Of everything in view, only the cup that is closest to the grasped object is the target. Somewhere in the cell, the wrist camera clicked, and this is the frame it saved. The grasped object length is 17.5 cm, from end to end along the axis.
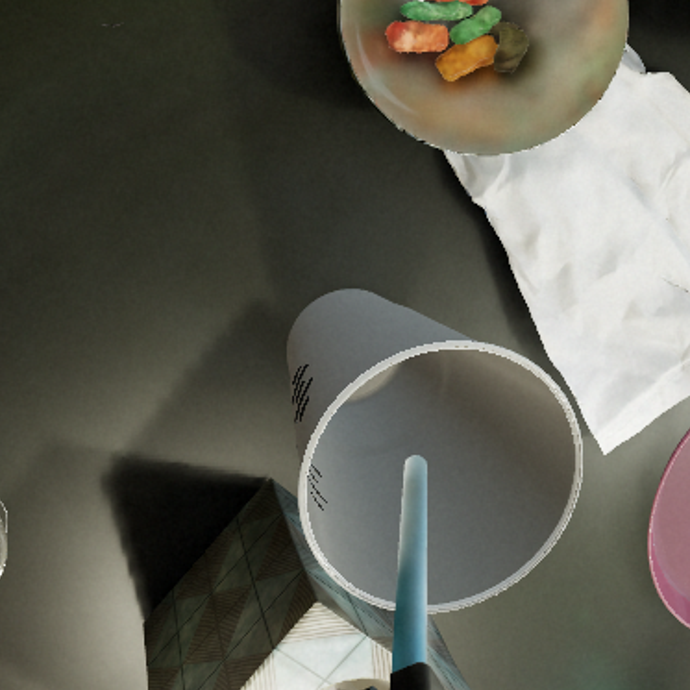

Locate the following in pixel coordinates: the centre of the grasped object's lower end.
[415, 464]
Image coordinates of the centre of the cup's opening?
[447, 486]
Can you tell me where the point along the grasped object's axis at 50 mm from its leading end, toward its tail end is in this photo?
[413, 526]
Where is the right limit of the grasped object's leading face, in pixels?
[427, 464]
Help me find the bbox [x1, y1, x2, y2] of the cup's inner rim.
[306, 349, 577, 608]
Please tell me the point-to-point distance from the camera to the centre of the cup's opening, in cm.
31.8 cm
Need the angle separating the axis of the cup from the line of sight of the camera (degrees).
29°
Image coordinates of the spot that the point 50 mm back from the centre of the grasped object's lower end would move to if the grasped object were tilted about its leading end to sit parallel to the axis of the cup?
[463, 534]
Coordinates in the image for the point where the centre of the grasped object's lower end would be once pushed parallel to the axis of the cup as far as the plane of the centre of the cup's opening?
[413, 460]
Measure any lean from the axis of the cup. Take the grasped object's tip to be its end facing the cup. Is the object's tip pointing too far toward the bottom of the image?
Yes
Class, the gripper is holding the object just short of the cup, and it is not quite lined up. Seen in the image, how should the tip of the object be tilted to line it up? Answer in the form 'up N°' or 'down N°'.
up 4°
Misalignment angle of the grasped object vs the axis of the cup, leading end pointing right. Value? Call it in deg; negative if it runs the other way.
16
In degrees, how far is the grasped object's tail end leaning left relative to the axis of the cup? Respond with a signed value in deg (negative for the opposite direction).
16
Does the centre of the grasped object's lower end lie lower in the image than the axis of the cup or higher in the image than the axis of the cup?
higher
